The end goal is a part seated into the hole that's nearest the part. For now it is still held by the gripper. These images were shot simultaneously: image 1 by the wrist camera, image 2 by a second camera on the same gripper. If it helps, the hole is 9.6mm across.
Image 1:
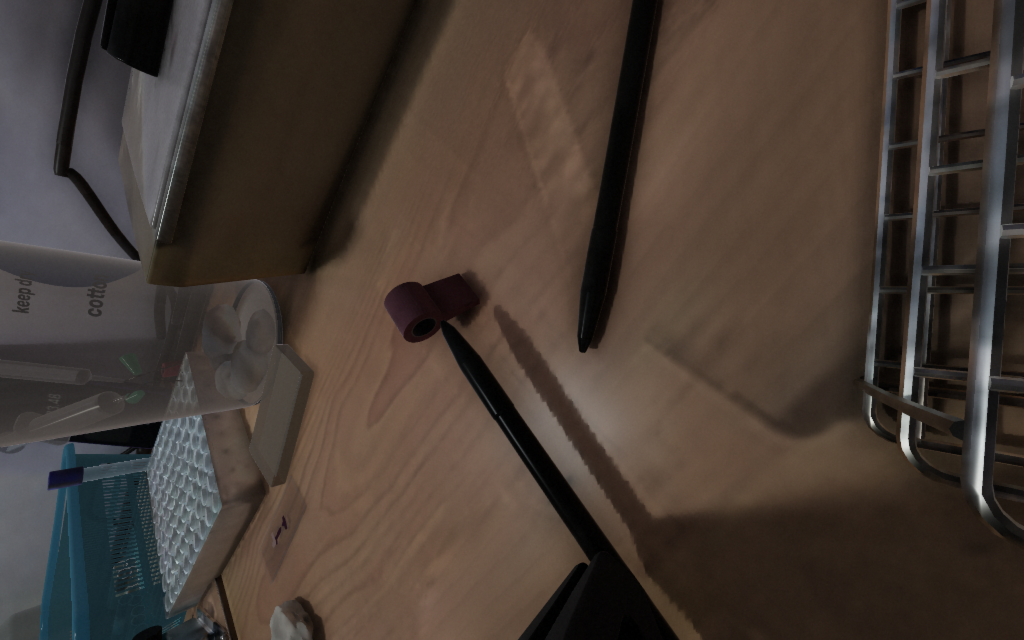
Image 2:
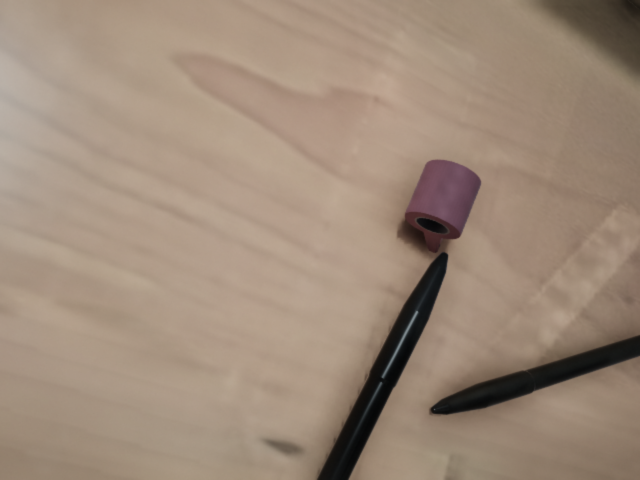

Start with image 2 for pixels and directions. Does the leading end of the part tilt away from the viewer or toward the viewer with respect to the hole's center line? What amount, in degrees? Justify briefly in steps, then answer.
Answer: If it were straight, the part would be seen about 73° from end-on
It's seen about 75° from end-on
Its rear end leans 75 - 73 = 2° away from the viewer, so its leading end points toward the viewer
Final answer: toward, 2°
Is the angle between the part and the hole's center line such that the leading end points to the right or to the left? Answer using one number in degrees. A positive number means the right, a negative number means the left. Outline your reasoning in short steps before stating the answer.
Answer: Leading end at (445,253)
50 mm back along its center line: (368,409)
If it were straight, that would be at (381,415)
The difference has a component of 14.0 px to the left
At about 3.7 px/mm, that's 14.0 / 3.7 = 3.8 mm
Its rear end leans asin(3.8 / 50) = 4° that way, so its leading end points to the right
Final answer: 4
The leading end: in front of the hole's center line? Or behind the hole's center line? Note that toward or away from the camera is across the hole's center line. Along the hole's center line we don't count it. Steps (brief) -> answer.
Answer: Image 2: leading end at (445,253), hole at (432,225)
Image 1: leading end at (442,321), hole at (424,327)
Let g be the gap along the axis, d the offset away from image 2's camera, and s the offset to the right in image 2
s ≈ 6.5 mm
In image 2 it looks 6.0 mm out along the axis: 0.95 g + 0.32 d - 0.01 s = 6.0
In image 1 it looks 6.7 mm across the axis (right is positive): 0.94 d + 0.35 s = 6.7
Solving: g = 4.8 mm, d = 4.7 mm
Final answer: behind
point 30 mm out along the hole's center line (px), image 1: (464,387)
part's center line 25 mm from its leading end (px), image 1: (478,373)
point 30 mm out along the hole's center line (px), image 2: (393,320)
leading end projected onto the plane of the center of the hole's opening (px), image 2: (451,238)
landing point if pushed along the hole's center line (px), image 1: (435,312)
